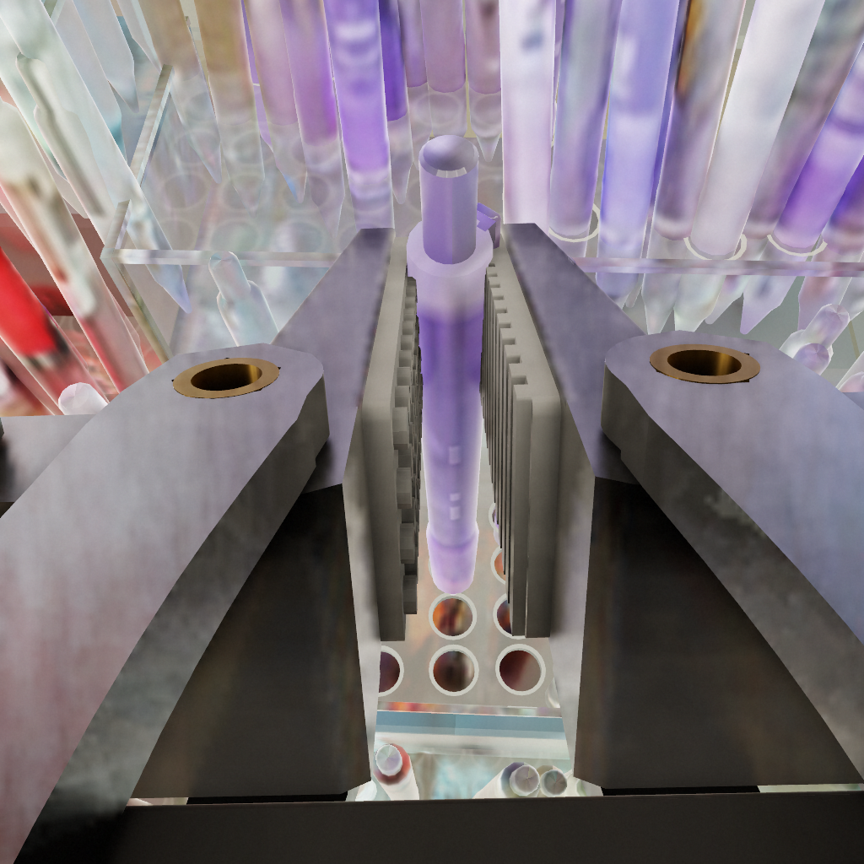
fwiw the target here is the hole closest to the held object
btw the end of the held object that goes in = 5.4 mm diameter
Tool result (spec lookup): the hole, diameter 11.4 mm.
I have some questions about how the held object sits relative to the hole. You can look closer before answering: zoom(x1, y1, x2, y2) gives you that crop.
zoom(370, 530, 510, 670)
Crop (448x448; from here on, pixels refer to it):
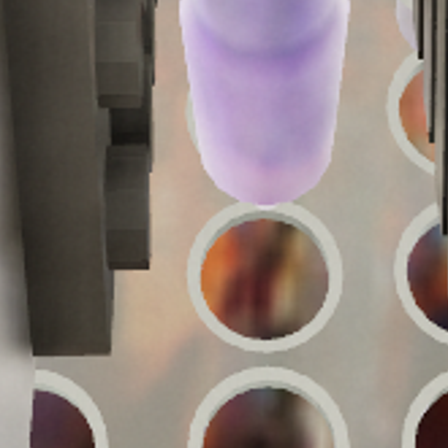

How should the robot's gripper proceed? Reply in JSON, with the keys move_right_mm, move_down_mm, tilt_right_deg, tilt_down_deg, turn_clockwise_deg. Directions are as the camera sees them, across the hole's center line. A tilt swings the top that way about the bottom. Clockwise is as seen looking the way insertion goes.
{"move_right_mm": 0.0, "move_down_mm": 1.5, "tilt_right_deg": 1, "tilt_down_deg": 1, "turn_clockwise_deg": 0}

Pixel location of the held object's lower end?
(266, 202)

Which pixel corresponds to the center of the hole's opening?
(264, 273)

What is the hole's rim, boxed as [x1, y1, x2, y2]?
[199, 209, 329, 339]

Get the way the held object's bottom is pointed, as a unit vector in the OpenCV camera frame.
[0.03, 0.48, 0.88]

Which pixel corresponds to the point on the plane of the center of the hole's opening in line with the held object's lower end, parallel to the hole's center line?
(265, 256)

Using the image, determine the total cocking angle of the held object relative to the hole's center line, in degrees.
1

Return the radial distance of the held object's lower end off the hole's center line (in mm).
1.5
